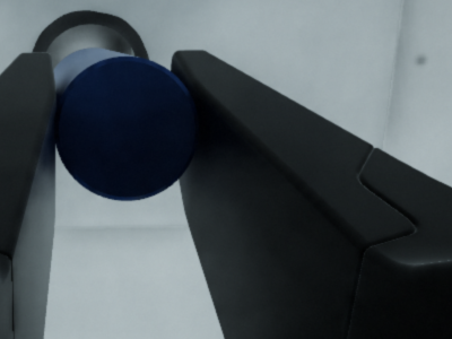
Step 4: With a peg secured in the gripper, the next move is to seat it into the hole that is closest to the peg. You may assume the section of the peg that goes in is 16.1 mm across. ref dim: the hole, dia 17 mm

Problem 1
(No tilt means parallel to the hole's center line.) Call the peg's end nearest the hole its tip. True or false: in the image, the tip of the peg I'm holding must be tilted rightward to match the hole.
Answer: True
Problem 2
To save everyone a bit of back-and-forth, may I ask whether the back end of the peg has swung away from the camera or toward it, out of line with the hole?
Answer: Toward
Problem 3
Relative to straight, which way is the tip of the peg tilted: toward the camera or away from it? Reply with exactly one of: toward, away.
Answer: away
